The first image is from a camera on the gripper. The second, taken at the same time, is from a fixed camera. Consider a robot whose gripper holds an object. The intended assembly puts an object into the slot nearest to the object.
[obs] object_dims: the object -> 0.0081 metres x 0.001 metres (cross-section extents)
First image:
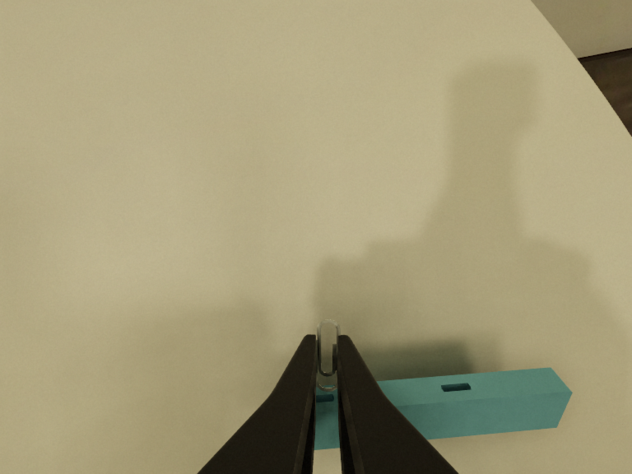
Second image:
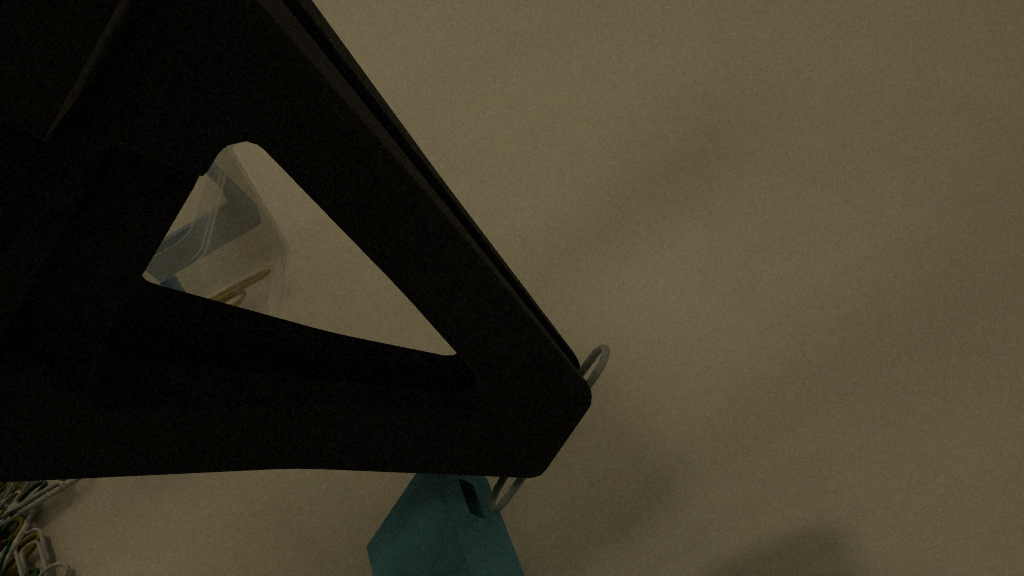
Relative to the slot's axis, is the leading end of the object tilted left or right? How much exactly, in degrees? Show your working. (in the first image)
Leading end at (326, 391)
20 mm back along its center line: (326, 344)
If it were straight, that would be at (326, 344)
The difference has a component of 0.0 px left
At about 3.37 px/mm, that's 0.0 / 3.37 = 0.0 mm
Its rear end leans asin(0.0 / 20) = 0° that way
So: 0°
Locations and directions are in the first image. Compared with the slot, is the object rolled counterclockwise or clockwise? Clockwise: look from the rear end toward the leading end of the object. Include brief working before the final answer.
Across its leading end, its midline runs from (317, 390) to (335, 392)
Matched to the slot, that would run from (317, 392) to (335, 390)
So it's rolled about 11° clockwise
So: Clockwise
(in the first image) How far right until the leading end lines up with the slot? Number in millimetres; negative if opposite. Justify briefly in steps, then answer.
Leading end at (326, 391), slot at (318, 398)
Gap along the axis ≈ 0.8 mm
Pushed straight in, it lands at (326, 393)
Its miss has a component of 8.1 px right
Scale that way ≈ 3.12 px/mm
Offset = 8.1 / 3.12 = 2.6 mm
So: -2.6
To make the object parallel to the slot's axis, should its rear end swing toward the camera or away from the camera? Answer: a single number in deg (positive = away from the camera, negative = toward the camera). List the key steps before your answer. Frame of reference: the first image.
Leading end at (326, 391)
20 mm back along its center line: (326, 344)
If it were straight, that would be at (326, 344)
The difference has a component of 0.5 px away from the camera
At about 2.44 px/mm, that's 0.5 / 2.44 = 0.2 mm
Its rear end leans asin(0.2 / 20) = 1° that way, so its leading end points toward the camera
So: -1
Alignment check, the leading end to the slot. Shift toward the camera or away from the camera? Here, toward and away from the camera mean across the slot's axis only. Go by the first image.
Toward
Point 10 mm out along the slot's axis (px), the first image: (318, 376)
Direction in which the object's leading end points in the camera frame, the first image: [0.01, 0.89, 0.45]
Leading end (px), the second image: (489, 509)
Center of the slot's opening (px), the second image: (471, 498)
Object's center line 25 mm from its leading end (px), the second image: (590, 368)
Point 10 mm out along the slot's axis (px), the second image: (509, 443)
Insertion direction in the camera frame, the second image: [-0.54, 0.81, 0.22]
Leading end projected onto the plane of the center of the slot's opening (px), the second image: (486, 514)
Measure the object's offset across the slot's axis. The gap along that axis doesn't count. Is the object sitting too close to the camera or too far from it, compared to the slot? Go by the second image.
Too close
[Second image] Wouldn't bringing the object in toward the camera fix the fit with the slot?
No
